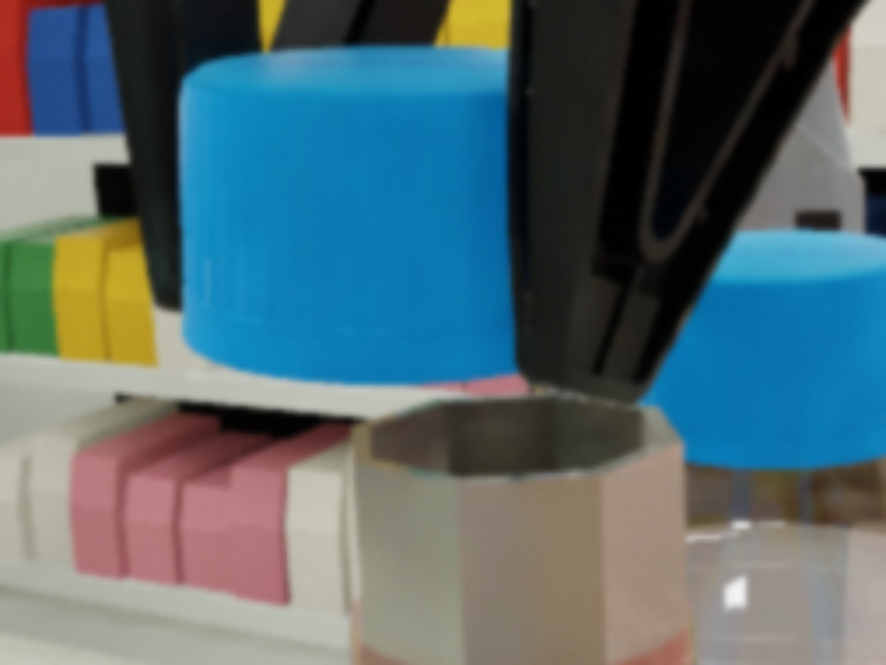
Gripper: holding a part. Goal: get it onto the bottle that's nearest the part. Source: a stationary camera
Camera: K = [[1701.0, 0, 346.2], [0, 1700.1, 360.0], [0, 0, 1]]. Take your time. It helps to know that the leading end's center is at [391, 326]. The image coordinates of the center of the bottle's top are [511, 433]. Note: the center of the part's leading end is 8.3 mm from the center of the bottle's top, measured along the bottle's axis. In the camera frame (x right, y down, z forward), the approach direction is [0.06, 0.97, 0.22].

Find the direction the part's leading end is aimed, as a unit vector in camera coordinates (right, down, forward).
[0.02, 0.96, 0.27]
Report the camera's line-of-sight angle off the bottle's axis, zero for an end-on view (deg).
74
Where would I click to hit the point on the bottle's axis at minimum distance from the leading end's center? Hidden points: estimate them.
[506, 325]
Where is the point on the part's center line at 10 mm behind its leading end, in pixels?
[390, 194]
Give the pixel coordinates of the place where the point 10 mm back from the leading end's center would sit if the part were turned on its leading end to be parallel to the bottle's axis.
[383, 194]
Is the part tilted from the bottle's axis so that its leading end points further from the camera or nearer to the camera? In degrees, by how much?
3° further
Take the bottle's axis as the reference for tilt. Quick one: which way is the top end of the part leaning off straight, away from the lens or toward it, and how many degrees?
Toward the lens, 3°
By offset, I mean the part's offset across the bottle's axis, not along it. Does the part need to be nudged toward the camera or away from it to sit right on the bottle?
Toward it
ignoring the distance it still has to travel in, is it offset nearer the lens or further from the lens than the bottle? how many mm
further from the lens, 2 mm
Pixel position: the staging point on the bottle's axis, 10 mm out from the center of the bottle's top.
[505, 302]
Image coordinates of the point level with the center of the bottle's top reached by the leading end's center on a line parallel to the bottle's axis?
[397, 432]
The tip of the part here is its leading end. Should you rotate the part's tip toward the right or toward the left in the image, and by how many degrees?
Toward the right, 3°
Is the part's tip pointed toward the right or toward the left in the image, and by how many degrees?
Toward the left, 3°
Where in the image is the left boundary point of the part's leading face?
[183, 328]
